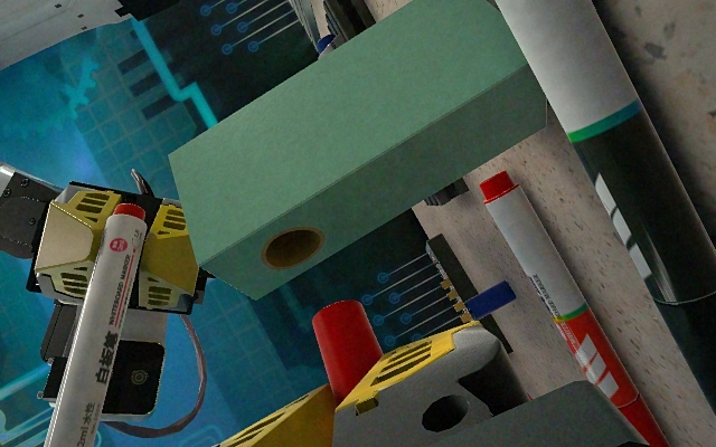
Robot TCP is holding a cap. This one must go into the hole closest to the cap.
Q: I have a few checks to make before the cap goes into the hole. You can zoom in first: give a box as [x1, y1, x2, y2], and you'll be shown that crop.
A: [230, 200, 440, 410]
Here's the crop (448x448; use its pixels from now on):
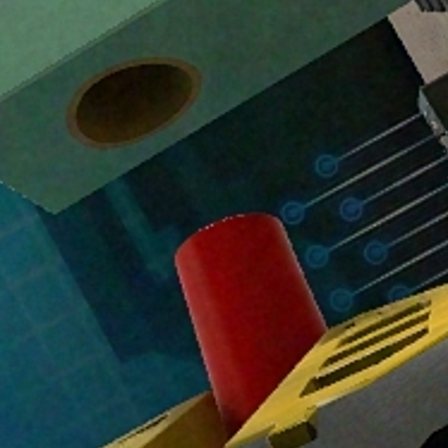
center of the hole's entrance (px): (133, 103)
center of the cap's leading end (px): (229, 243)
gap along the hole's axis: 21 mm
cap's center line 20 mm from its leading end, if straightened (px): (289, 377)
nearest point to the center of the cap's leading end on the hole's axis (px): (187, 229)
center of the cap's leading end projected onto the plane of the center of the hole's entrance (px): (175, 123)
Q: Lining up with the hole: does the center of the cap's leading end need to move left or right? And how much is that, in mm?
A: left, 4 mm
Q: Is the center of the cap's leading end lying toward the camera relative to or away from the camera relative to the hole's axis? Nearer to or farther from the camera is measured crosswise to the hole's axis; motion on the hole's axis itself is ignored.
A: away
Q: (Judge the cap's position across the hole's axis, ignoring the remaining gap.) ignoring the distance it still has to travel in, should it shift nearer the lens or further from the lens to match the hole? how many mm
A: nearer the lens, 9 mm
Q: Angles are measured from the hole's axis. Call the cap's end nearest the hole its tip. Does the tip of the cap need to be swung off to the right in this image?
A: No.
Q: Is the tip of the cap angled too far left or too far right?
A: Too far right
